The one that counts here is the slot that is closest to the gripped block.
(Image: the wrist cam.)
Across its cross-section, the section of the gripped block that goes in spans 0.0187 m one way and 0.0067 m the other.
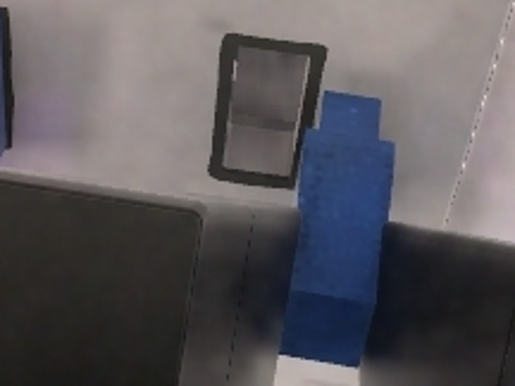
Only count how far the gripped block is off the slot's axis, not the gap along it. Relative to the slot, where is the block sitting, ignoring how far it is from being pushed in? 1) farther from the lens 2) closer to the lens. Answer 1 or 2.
1
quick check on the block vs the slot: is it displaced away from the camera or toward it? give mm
away from the camera, 1.5 mm
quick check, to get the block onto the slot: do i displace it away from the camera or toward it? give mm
toward the camera, 1.5 mm
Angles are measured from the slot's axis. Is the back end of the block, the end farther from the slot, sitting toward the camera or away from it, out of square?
Toward the camera
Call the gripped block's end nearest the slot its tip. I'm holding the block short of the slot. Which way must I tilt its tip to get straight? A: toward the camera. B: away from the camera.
A
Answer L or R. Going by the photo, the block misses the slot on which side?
R
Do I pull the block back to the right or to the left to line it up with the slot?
left
